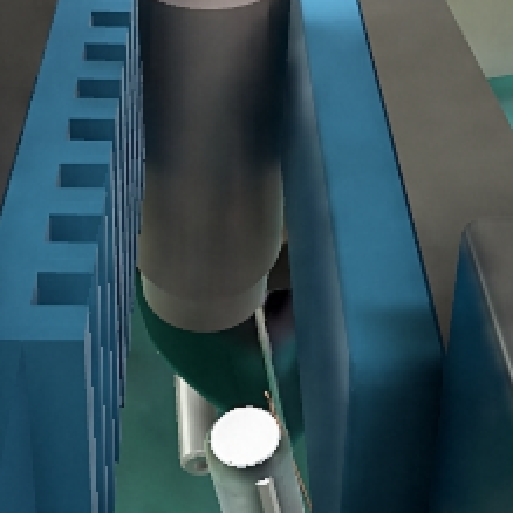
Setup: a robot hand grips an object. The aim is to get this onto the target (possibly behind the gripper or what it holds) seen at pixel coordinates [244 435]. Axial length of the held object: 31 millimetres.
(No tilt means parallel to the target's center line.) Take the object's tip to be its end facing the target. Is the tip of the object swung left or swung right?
It's swung left.
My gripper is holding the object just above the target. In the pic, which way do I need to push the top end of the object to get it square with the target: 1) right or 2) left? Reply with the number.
2
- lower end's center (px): [204, 283]
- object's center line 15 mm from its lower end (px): [205, 137]
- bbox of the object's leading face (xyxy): [141, 236, 267, 333]
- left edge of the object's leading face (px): [142, 292]
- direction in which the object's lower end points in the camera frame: [-0.01, 0.70, 0.71]
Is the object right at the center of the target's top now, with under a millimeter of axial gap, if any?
no
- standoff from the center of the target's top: 20.7 mm
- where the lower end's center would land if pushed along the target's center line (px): [243, 438]
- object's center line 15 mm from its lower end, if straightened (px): [167, 139]
